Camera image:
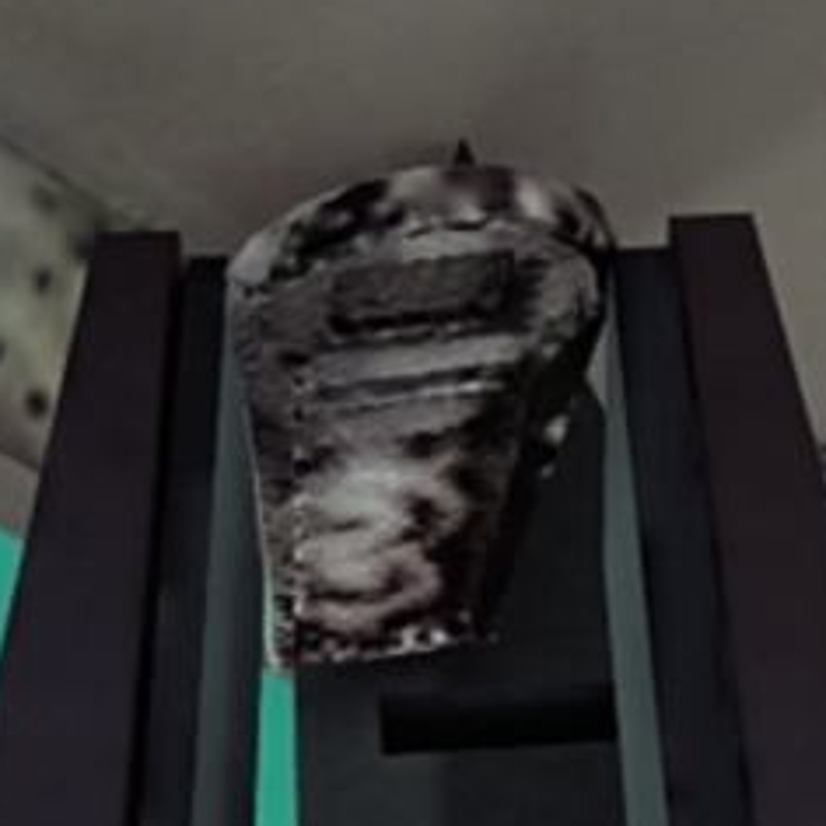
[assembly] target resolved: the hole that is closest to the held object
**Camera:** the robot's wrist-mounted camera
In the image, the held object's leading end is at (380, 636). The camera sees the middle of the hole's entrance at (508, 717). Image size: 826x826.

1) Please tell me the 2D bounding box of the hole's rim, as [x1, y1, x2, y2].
[377, 679, 640, 755]

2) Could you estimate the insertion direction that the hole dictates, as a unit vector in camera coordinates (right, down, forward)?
[0.04, 0.67, 0.74]

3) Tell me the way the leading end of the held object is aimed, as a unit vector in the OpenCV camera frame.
[-0.06, 0.50, 0.87]

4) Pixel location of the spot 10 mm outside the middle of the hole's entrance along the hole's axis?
(504, 629)

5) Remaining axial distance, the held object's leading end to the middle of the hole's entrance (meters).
0.002 m

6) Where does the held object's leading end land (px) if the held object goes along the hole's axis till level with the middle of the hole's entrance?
(382, 654)

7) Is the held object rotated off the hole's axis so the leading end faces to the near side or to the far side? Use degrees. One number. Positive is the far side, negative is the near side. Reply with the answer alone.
12.4

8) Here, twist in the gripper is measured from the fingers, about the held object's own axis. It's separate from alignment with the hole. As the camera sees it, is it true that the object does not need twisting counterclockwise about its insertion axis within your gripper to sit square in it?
Yes

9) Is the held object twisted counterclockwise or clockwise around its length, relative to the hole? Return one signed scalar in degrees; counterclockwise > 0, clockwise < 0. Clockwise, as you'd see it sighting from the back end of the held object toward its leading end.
7.9

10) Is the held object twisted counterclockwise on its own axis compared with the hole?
yes

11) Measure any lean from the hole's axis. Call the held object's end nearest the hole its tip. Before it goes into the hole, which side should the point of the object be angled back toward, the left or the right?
It should be angled back toward the right.

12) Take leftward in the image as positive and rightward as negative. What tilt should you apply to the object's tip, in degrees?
-5.0°

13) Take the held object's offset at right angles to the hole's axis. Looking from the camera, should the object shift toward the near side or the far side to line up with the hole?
Near side
